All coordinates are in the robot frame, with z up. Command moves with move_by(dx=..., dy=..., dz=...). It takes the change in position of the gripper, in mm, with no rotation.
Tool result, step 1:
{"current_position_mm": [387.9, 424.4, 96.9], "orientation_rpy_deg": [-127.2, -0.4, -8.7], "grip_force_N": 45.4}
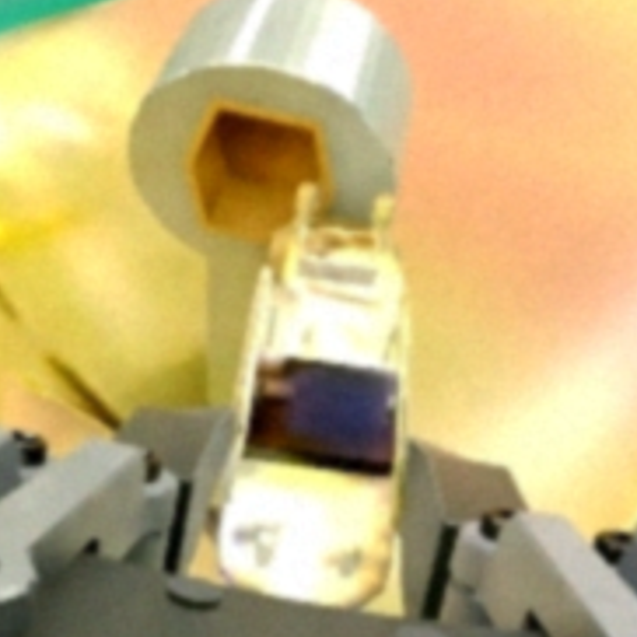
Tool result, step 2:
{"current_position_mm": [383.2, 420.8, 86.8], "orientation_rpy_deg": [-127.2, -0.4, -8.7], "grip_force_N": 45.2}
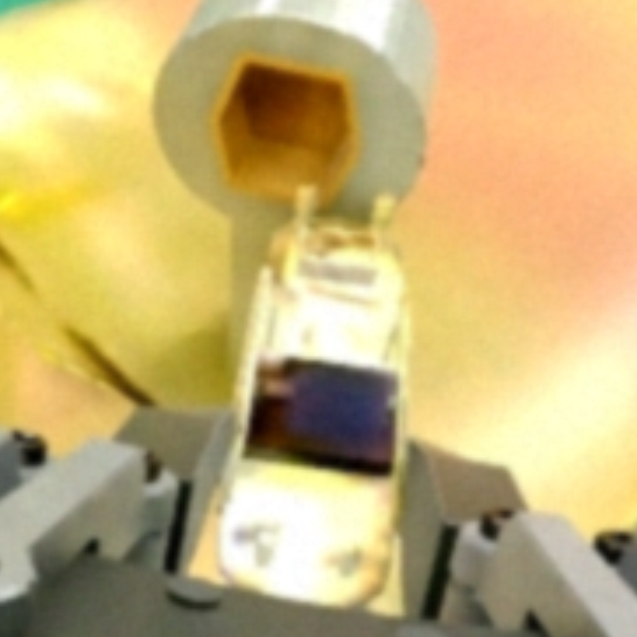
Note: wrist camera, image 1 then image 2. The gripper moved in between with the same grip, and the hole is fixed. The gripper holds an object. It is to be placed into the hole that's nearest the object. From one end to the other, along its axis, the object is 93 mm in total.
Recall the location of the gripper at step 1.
[387.9, 424.4, 96.9]
